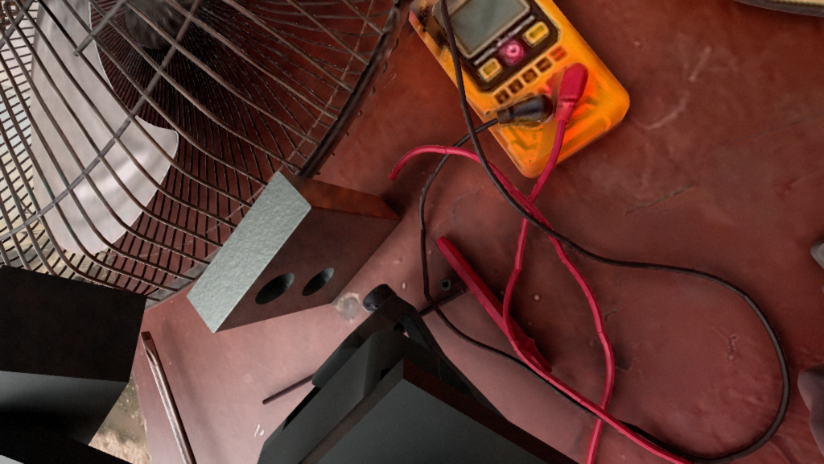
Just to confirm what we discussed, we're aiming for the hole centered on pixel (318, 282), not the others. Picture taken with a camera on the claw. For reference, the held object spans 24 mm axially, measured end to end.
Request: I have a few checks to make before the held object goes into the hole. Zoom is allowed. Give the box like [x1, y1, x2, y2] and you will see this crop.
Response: [270, 210, 430, 370]
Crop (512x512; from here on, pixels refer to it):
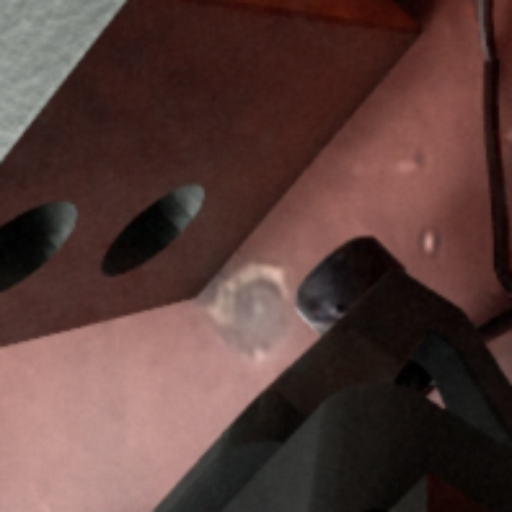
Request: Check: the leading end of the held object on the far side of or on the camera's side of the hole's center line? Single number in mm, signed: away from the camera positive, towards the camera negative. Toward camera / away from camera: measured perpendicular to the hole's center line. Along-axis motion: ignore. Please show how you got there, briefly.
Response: Leading end at (329, 266), hole at (153, 230)
Gap along the axis ≈ 19.6 mm
Pushed straight in, it lands at (249, 178)
Its miss has a component of 22.6 px away from the camera
Scale that way ≈ 2.19 px/mm
Offset = 22.6 / 2.19 = 10.3 mm
Answer: 10.3
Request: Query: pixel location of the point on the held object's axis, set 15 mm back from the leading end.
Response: (393, 338)
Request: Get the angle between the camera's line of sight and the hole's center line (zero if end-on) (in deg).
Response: 70
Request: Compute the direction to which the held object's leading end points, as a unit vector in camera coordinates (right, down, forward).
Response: [-0.68, -0.68, 0.28]
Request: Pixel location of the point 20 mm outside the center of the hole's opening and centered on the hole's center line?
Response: (238, 329)
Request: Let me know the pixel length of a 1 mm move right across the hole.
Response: 6.9
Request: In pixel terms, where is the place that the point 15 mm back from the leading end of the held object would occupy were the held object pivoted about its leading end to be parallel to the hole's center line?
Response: (393, 338)
